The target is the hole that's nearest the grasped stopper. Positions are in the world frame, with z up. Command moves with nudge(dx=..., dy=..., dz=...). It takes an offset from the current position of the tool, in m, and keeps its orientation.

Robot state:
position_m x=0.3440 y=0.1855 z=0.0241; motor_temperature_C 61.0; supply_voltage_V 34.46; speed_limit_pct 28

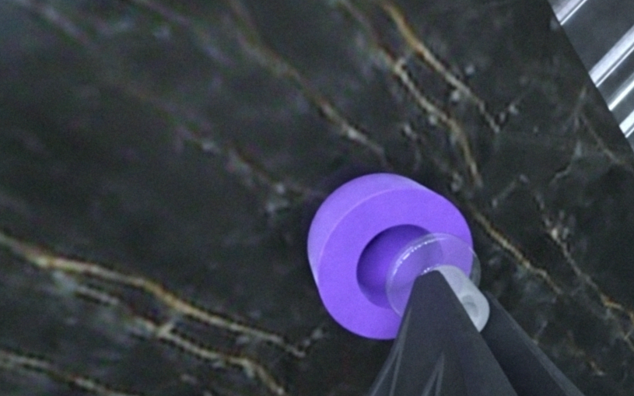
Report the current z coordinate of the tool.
0.0241
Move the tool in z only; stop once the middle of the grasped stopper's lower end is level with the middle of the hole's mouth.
nudge(dx=0.0000, dy=0.0000, dz=-0.0167)
